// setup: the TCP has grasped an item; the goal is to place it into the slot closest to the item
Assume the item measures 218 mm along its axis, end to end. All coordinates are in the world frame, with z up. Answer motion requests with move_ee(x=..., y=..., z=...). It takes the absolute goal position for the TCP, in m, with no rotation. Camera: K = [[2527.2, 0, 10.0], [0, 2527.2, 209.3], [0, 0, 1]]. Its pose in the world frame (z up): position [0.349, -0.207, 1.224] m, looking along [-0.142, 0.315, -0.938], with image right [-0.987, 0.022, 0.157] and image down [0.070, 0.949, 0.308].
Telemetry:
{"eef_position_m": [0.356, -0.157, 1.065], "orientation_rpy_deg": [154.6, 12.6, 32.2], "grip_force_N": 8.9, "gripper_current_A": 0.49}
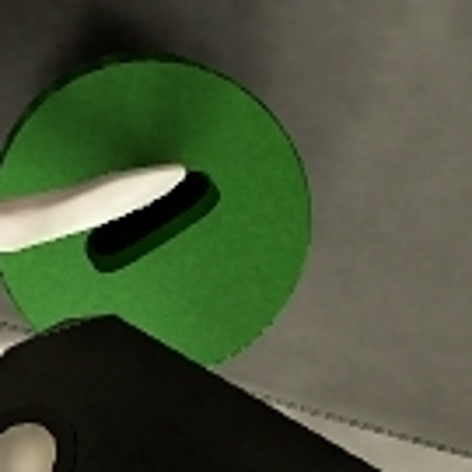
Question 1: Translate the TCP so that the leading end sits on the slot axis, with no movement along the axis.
move_ee(x=0.358, y=-0.153, z=1.066)
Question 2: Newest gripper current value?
0.49 A
